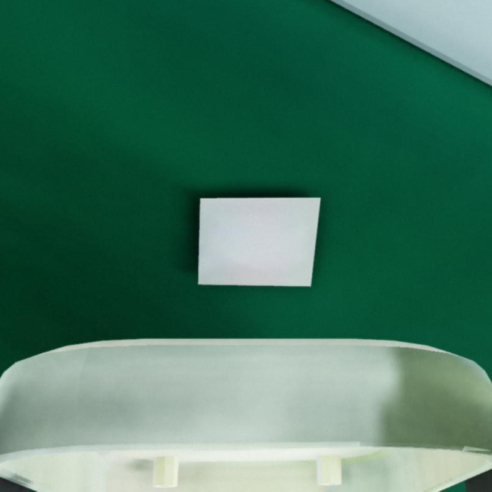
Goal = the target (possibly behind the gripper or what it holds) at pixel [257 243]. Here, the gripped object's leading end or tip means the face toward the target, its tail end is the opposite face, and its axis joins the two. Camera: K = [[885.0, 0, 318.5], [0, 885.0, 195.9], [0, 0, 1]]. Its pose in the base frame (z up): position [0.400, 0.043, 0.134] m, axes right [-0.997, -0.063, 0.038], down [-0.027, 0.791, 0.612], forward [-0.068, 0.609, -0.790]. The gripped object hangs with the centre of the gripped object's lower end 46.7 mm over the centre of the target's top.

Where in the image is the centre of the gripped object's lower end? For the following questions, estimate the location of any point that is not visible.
(248, 414)
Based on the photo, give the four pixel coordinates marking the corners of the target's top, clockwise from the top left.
(195, 196), (320, 199), (313, 287), (198, 285)
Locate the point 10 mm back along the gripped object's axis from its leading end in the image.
(247, 485)
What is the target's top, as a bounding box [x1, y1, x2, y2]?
[195, 196, 320, 287]
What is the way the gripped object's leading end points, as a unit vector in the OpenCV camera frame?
[-0.02, -0.92, 0.39]
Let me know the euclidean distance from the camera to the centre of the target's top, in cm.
17.2 cm
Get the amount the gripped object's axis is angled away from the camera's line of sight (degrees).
81
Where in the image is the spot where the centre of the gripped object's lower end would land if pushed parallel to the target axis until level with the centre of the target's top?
(254, 214)
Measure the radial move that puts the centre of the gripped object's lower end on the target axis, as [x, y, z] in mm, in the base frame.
[-0.5, 7.3, 0.0]
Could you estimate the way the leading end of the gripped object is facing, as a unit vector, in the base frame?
[0.02, -0.49, -0.87]
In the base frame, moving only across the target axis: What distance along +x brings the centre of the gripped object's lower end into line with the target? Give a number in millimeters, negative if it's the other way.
-0.5
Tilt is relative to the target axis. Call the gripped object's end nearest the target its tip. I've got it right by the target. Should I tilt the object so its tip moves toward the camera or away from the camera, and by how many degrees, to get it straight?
Tip away from the camera, 29°
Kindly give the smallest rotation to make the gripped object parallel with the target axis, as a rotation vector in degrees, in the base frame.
[29, 1, 0]
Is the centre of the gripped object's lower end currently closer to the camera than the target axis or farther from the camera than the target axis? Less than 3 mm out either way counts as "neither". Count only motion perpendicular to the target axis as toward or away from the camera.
closer
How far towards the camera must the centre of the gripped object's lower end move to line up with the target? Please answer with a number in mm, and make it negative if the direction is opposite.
-7.3
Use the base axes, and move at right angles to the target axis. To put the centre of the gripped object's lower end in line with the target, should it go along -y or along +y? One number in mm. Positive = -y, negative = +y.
-7.3
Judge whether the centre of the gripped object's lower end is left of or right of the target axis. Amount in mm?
0.6 mm left
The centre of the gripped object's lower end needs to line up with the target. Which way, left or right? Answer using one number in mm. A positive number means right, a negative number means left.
0.6
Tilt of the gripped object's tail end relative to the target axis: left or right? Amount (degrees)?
1 degree right
